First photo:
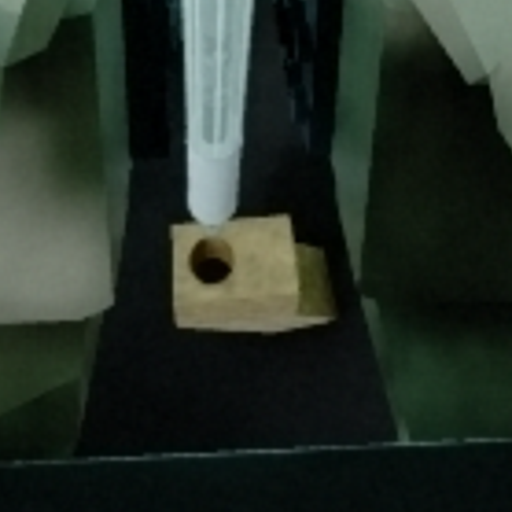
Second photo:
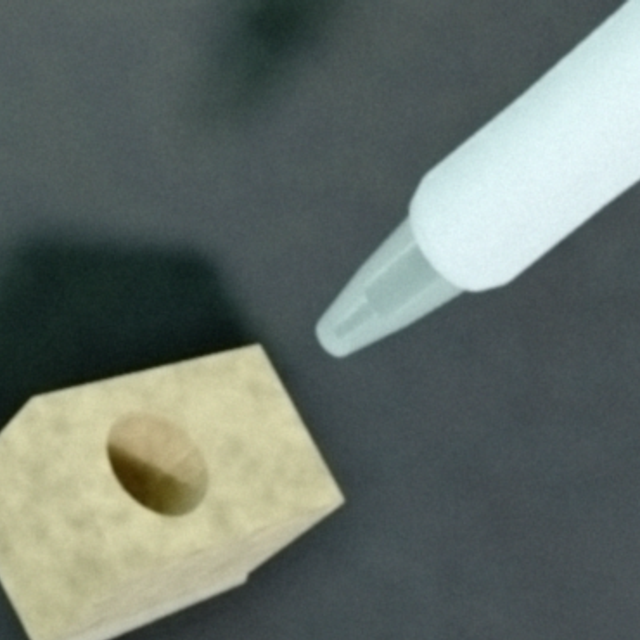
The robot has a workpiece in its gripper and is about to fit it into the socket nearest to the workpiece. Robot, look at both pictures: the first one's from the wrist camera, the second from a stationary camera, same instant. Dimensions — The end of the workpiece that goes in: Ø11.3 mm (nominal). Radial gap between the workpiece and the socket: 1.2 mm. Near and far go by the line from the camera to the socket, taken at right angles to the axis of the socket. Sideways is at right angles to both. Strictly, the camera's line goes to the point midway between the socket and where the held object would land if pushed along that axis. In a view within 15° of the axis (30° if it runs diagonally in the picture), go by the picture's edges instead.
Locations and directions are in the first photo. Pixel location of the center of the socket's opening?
(211, 259)
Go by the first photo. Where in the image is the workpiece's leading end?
(212, 228)
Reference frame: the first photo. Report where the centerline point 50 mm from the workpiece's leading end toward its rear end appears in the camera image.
(214, 143)
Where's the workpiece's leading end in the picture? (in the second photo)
(333, 337)
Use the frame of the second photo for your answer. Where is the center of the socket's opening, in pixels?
(158, 463)
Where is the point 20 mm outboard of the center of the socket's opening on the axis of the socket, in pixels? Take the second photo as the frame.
(258, 371)
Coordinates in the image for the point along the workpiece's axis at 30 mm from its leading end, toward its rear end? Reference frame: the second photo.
(562, 151)
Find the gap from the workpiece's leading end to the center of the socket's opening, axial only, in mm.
30.5 mm
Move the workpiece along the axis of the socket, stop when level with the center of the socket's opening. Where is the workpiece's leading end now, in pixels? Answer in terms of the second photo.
(170, 481)
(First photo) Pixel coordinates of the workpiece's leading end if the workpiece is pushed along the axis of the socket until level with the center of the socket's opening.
(213, 268)
